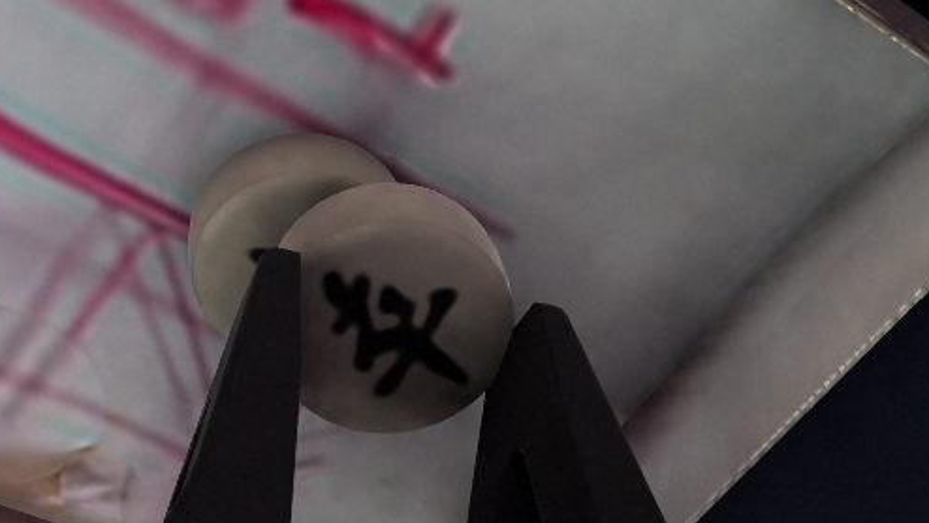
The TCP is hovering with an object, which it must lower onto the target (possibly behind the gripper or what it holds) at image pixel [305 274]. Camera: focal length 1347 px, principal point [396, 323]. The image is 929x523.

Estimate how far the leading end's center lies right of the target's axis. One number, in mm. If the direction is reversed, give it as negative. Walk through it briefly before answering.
Leading end at [383, 287], target at [305, 274]
Gap along the axis ≈ 5.9 mm
Pushed straight on, it lands at [377, 257]
Its miss has a component of 73.4 px right
Scale that way ≈ 8.65 px/mm
Offset = 73.4 / 8.65 = 8.5 mm
=> 8.5
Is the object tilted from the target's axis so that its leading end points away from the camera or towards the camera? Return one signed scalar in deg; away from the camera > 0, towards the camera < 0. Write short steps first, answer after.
Leading end at [383, 287]
10 mm back along its center line: [393, 332]
If it were straight, that would be at [395, 341]
The difference has a component of 8.8 px towards the camera
At about 7.39 px/mm, that's 8.8 / 7.39 = 1.2 mm
Its tail end leans asin(1.2 / 10) = 7° that way, so its leading end points away from the camera
=> 7
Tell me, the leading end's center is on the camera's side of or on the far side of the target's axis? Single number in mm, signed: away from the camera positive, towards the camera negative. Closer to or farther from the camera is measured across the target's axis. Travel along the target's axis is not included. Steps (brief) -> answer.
Leading end at [383, 287], target at [305, 274]
Gap along the axis ≈ 5.9 mm
Pushed straight on, it lands at [377, 257]
Its miss has a component of 4.2 px towards the camera
Scale that way ≈ 7.09 px/mm
Offset = 4.2 / 7.09 = 0.6 mm
=> -0.6
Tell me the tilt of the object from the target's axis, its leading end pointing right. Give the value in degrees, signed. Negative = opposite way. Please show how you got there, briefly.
Leading end at [383, 287]
10 mm back along its center line: [393, 332]
If it were straight, that would be at [395, 341]
The difference has a component of 0.8 px left
At about 9.43 px/mm, that's 0.8 / 9.43 = 0.1 mm
Its tail end leans asin(0.1 / 10) = 1° that way, so its leading end points right
=> 1
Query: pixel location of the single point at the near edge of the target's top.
[286, 177]
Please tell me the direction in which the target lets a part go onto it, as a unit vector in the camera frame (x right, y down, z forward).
[-0.13, -0.60, 0.79]
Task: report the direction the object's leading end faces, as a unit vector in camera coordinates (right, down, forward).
[-0.11, -0.50, 0.86]
